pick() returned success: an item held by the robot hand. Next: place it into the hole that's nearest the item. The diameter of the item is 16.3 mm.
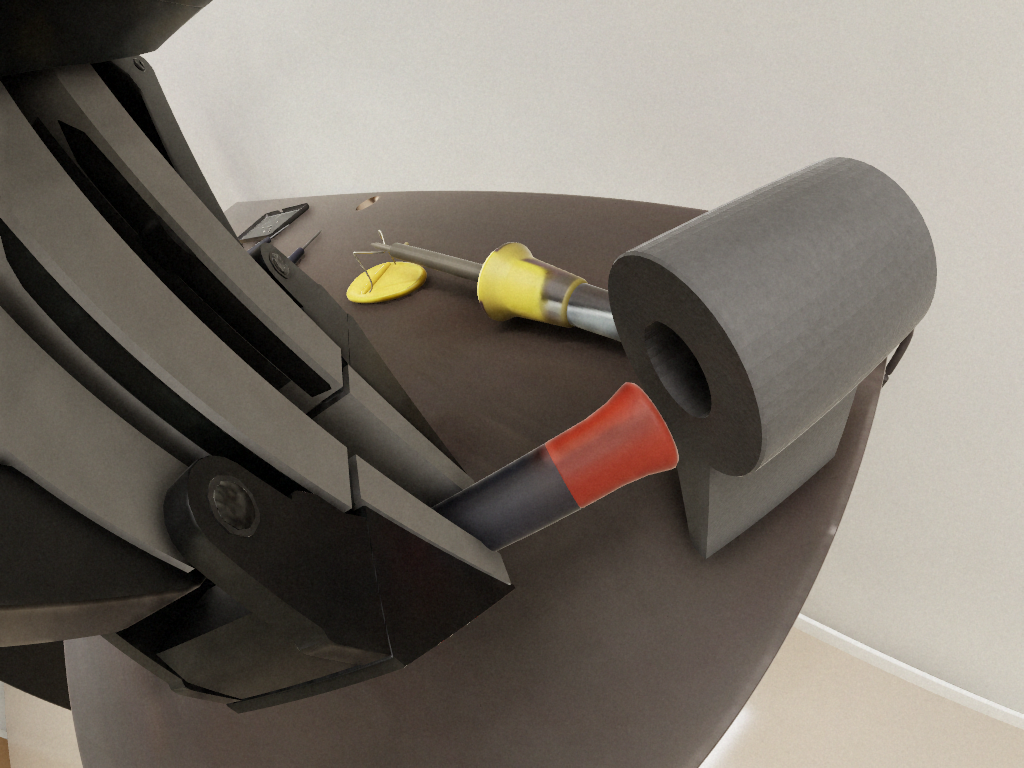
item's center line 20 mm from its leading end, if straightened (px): (550, 485)
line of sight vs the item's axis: 79 deg
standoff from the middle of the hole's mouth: 7.8 mm
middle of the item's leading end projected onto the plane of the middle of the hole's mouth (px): (690, 399)
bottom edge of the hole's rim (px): (704, 418)
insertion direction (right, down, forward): [0.87, -0.49, 0.05]
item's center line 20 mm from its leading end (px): (549, 483)
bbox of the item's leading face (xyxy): [628, 379, 680, 465]
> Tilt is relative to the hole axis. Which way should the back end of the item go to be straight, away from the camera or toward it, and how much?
Toward the camera, 5 degrees.
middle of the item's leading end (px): (654, 422)
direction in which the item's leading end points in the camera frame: [0.87, -0.49, -0.04]
